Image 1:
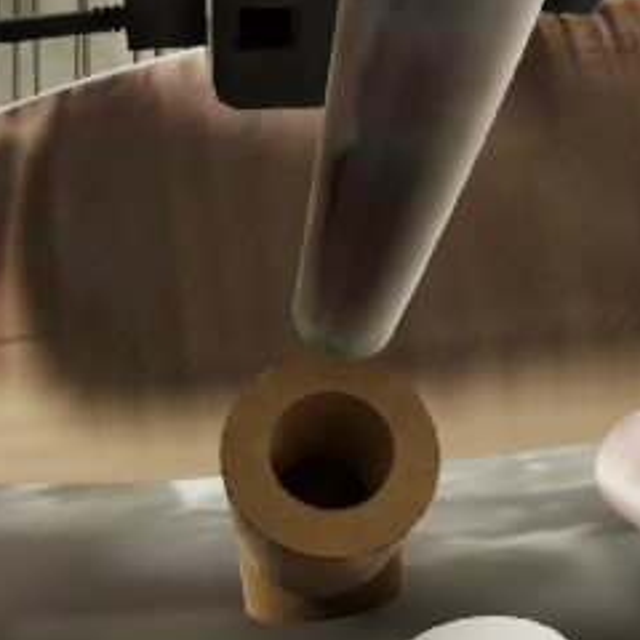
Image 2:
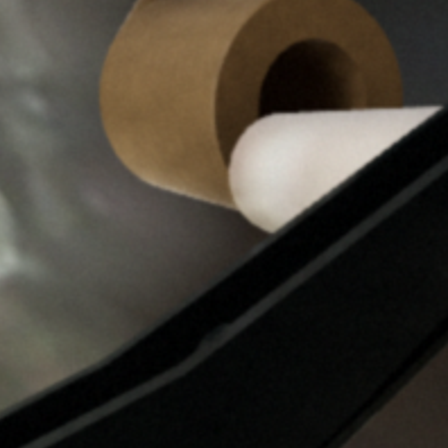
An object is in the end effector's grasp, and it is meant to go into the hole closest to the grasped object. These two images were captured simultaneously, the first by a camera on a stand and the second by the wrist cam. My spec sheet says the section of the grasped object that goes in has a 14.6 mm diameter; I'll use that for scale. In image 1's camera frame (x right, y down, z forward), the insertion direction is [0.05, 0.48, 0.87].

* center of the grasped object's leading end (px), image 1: (341, 321)
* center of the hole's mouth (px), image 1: (332, 448)
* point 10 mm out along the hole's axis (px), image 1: (338, 417)
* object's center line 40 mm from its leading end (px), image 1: (425, 45)
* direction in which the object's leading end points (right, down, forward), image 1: [-0.07, 0.53, 0.84]
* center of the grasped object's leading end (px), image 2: (279, 172)
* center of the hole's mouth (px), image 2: (314, 105)
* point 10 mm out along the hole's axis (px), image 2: (365, 111)
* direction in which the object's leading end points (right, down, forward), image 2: [-0.41, 0.08, 0.91]
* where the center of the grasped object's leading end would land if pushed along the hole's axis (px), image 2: (231, 162)
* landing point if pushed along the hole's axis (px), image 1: (335, 359)

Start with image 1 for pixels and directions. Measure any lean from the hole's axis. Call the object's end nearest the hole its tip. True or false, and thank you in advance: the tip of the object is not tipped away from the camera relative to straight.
True

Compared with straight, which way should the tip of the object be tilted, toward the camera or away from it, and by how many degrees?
Away from the camera, 5°

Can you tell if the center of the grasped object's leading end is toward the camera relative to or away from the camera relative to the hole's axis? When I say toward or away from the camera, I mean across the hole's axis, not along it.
away

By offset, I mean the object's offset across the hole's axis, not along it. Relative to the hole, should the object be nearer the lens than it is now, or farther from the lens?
Nearer

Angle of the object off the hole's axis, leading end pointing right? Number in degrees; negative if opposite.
-6

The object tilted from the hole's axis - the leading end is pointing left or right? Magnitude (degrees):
left, 6°

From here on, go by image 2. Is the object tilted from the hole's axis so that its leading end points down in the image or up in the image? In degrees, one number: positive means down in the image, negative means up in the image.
3
